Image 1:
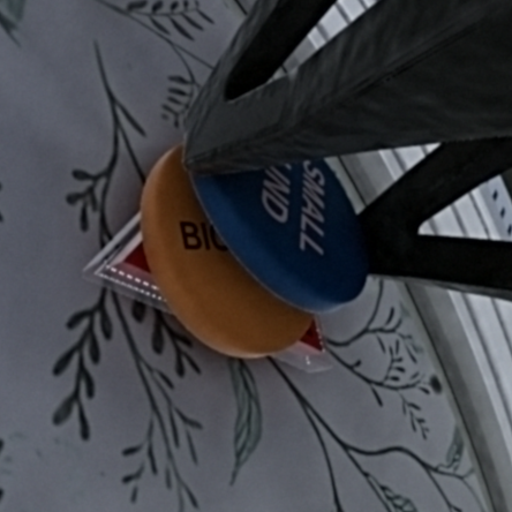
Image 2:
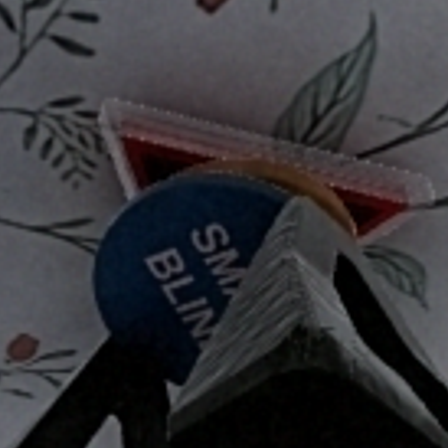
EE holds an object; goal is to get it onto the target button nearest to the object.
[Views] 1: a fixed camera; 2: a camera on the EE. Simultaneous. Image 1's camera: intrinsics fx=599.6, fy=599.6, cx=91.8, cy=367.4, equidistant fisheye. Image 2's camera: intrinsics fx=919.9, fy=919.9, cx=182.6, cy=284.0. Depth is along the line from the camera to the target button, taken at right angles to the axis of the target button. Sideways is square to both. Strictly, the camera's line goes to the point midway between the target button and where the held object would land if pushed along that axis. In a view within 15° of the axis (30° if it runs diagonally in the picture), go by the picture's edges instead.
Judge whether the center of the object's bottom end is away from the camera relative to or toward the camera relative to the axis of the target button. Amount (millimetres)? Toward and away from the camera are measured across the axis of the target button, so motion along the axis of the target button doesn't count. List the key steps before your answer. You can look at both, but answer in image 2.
Image 2: leading end at (220, 282), target button at (239, 272)
Image 1: leading end at (275, 205), target button at (250, 238)
Let g be the gap along the axis, d the offset away from image 2's camera, and s the offset to the right in image 2
s ≈ -3.7 mm
In image 2 it looks 1.9 mm out along the axis: 0.68 g + 0.74 d + 0.01 s = 1.9
In image 1 it looks 7.7 mm out along the axis: 0.77 g - 0.64 d + 0.09 s = 7.7
Solving: g = 7.1 mm, d = -4.0 mm
Answer: toward, 4.0 mm
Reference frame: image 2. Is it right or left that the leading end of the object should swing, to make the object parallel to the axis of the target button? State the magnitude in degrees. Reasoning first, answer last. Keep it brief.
Leading end at (220, 282)
10 mm back along its center line: (213, 312)
If it were straight, that would be at (220, 319)
The difference has a component of 7.8 px left
At about 5.35 px/mm, that's 7.8 / 5.35 = 1.5 mm
Its back end leans asin(1.5 / 10) = 9° that way, so its leading end points right
Answer: left, 9°
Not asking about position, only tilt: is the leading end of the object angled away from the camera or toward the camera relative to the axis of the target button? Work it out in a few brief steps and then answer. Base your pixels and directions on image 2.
Leading end at (220, 282)
10 mm back along its center line: (213, 312)
If it were straight, that would be at (220, 319)
The difference has a component of 6.0 px toward the camera
At about 3.77 px/mm, that's 6.0 / 3.77 = 1.6 mm
Its back end leans asin(1.6 / 10) = 9° that way, so its leading end points away from the camera
Answer: away
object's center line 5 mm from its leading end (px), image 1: (293, 193)
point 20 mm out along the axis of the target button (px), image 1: (323, 207)
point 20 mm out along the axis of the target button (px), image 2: (240, 344)
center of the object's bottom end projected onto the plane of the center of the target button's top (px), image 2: (220, 257)
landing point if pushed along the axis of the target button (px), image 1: (251, 216)
